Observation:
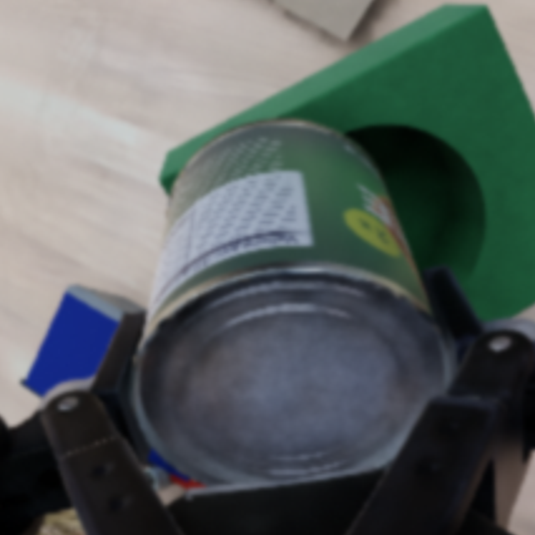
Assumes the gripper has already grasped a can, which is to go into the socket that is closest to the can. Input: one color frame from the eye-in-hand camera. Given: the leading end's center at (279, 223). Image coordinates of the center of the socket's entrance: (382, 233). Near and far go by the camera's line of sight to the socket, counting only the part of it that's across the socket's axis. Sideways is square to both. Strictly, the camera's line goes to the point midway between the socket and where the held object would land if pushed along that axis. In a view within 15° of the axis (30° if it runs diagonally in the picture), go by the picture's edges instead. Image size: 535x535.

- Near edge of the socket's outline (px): (335, 137)
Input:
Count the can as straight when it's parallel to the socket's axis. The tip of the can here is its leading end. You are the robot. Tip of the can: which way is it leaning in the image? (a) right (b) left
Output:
a
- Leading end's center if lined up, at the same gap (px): (388, 242)
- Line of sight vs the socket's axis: 22.9°
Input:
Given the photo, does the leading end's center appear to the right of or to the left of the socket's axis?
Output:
Left
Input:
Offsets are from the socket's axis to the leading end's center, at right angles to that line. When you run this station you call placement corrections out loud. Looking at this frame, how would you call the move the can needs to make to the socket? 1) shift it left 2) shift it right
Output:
2
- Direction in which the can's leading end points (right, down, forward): [-0.01, -0.35, 0.94]
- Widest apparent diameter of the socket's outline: 220 px
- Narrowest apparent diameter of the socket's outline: 201 px
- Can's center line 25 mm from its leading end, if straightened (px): (288, 252)
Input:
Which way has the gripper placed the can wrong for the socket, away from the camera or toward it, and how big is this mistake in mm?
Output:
Toward the camera, 21.2 mm.
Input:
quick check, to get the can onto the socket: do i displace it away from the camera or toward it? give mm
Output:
away from the camera, 21.2 mm
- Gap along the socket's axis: 8.0 mm
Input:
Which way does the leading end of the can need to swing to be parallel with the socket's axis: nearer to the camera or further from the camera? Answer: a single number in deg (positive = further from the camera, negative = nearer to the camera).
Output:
9.5
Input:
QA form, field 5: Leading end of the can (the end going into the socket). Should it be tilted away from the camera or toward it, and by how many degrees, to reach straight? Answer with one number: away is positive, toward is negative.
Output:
9.5°
